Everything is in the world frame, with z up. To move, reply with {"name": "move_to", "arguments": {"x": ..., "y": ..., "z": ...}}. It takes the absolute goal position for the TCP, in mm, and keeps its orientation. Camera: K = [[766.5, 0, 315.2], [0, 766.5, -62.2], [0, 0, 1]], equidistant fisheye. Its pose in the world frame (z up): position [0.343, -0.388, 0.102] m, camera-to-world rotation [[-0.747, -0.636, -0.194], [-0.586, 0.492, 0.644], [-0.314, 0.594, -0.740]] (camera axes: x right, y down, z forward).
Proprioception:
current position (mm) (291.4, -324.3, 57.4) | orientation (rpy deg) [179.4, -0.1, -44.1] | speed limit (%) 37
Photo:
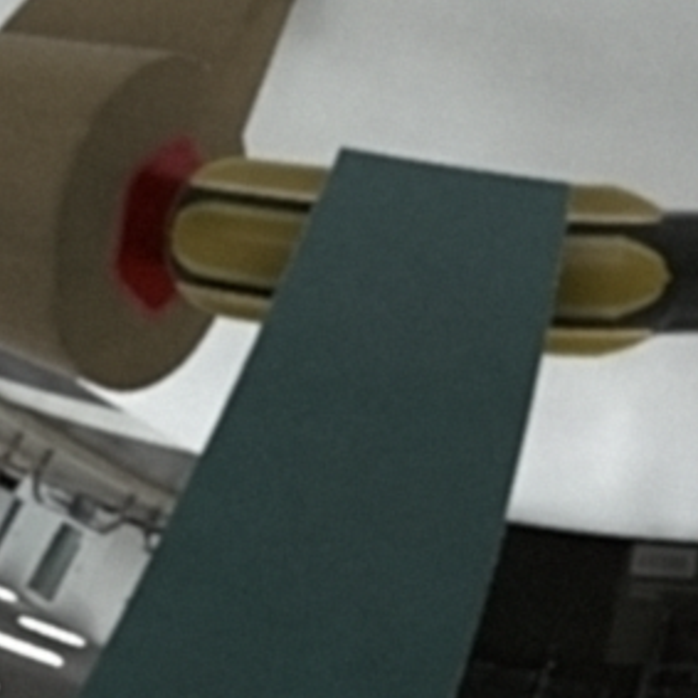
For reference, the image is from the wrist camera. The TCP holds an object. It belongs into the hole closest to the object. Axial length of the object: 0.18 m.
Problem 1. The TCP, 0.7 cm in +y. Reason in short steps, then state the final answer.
Now at (291.4, -324.3, 57.4)
Move by (0.0, 7.0, 0.0)
x: 291.4 + 0.0 = 291.4
y: -324.3 + 7.0 = -317.3
z: 57.4 + 0.0 = 57.4
=> {"name": "move_to", "arguments": {"x": 291.4, "y": -317.3, "z": 57.4}}

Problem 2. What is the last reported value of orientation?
[179.4, -0.1, -44.1]

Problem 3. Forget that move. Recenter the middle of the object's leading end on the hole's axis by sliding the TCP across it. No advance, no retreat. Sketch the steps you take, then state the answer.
Now at (291.4, -324.3, 57.4)
Move by (-5.3, 4.2, -3.4)
x: 291.4 - 5.3 = 286.1
y: -324.3 + 4.2 = -320.1
z: 57.4 - 3.4 = 54.0
=> {"name": "move_to", "arguments": {"x": 286.1, "y": -320.1, "z": 54.0}}
